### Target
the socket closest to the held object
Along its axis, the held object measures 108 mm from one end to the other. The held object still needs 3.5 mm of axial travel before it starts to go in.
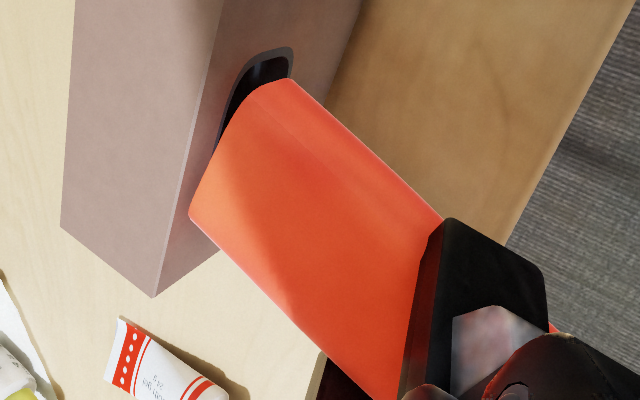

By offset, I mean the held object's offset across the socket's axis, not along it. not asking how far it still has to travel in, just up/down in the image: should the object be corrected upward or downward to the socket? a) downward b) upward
b

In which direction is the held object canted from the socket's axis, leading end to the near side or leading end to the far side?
Near side

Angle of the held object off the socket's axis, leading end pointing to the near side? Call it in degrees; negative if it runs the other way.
+3.8

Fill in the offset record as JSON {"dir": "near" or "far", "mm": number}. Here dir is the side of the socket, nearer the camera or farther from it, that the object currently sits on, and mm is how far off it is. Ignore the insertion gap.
{"dir": "near", "mm": 8}

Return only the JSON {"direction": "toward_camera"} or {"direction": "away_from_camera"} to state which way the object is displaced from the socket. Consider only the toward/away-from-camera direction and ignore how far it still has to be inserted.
{"direction": "toward_camera"}

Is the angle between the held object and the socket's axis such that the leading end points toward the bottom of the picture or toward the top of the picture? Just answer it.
Up

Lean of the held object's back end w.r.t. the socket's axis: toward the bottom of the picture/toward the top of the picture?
Down
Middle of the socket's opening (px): (245, 139)
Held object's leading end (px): (237, 151)
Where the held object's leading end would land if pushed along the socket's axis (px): (225, 143)
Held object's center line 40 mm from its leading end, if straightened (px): (386, 249)
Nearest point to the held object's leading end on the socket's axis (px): (256, 147)
